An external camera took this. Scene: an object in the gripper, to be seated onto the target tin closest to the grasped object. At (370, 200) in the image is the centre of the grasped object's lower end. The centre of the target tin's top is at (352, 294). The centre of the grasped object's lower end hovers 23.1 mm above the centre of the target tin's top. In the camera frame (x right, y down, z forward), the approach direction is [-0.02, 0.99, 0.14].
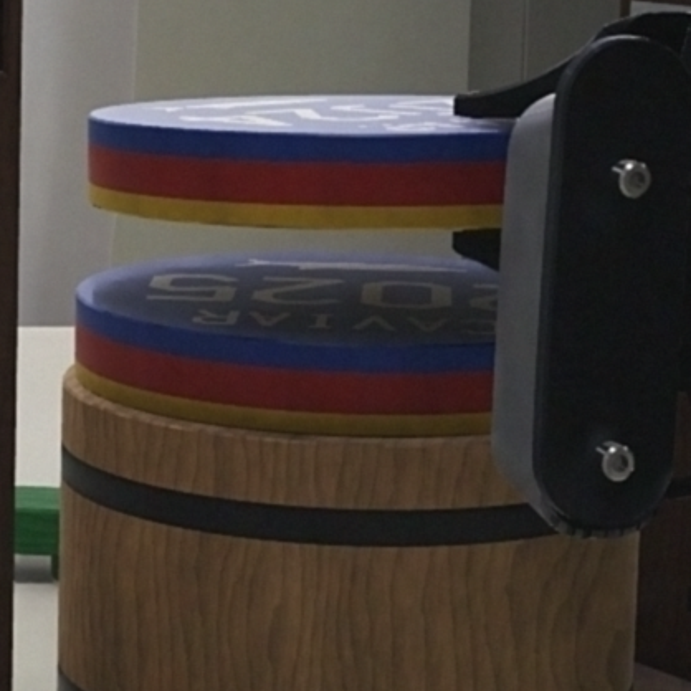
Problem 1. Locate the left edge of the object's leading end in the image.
(89, 199)
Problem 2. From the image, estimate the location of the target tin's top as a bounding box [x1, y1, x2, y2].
[76, 251, 628, 345]
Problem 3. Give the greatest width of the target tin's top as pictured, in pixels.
552
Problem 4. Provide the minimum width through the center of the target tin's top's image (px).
92
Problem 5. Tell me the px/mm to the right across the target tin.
4.3
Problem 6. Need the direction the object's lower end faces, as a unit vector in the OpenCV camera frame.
[0.00, 1.00, 0.10]
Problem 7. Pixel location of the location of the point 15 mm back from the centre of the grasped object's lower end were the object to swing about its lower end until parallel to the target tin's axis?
(372, 134)
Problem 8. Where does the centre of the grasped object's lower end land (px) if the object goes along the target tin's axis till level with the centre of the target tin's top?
(367, 301)
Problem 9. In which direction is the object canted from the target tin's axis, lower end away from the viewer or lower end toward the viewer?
Toward
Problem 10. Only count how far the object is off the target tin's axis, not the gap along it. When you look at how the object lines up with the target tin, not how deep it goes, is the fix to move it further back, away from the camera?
Yes
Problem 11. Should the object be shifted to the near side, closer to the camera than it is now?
No
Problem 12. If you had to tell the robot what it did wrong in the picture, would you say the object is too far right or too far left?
I'd say it's too far right.
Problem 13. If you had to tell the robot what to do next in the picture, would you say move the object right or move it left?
I'd say move it left.
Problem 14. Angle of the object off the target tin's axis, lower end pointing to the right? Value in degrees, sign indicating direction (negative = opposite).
+2
